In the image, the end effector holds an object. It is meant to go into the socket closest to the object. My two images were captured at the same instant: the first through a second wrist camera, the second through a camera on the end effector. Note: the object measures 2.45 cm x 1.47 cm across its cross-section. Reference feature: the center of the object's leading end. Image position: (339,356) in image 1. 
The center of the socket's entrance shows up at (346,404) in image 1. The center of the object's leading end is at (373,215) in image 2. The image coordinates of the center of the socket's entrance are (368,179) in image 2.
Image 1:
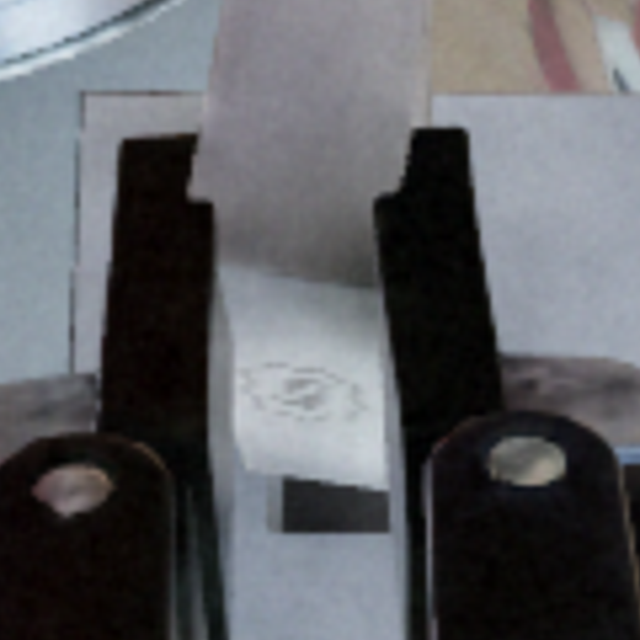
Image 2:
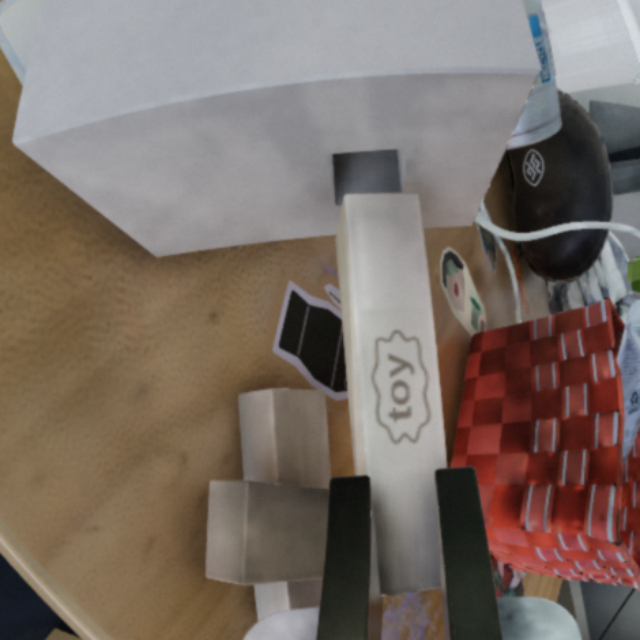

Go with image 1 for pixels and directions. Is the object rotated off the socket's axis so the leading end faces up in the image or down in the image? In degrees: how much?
0 degrees
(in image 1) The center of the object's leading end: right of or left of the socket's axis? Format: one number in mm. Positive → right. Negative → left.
-0.6
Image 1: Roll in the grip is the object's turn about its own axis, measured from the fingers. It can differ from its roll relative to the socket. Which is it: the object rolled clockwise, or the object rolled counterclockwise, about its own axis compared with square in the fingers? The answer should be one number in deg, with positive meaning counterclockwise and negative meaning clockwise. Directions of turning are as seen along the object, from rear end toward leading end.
-11
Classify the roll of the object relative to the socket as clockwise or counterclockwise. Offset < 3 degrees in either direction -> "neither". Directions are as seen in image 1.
Clockwise
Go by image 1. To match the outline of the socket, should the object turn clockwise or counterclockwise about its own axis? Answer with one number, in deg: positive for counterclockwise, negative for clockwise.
8
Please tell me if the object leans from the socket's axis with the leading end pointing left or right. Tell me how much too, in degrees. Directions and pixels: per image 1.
0 degrees
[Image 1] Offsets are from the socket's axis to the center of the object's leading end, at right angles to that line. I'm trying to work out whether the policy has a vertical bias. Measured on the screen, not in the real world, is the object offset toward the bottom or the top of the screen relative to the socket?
Top
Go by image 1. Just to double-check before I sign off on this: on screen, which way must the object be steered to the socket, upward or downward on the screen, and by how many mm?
Downward, 3.1 mm
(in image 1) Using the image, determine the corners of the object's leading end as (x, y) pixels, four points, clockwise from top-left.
(283,223), (433,244), (396,493), (242,471)
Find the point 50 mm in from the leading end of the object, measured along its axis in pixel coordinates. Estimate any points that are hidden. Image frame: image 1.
(319,208)
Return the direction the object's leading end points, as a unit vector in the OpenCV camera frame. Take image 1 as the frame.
[0.00, 0.31, 0.95]
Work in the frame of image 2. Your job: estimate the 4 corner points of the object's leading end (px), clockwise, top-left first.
(343,192), (419,191), (397,234), (335,237)
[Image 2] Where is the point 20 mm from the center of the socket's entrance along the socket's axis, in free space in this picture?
(375,268)
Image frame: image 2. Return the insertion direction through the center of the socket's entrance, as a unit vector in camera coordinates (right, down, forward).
[-0.08, -1.00, 0.03]
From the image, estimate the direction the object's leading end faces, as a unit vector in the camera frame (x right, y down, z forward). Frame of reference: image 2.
[-0.09, -1.00, 0.03]
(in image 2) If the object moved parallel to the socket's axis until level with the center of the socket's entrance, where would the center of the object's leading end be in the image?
(371,185)
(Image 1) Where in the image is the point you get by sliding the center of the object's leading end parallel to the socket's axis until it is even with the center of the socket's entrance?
(341,373)
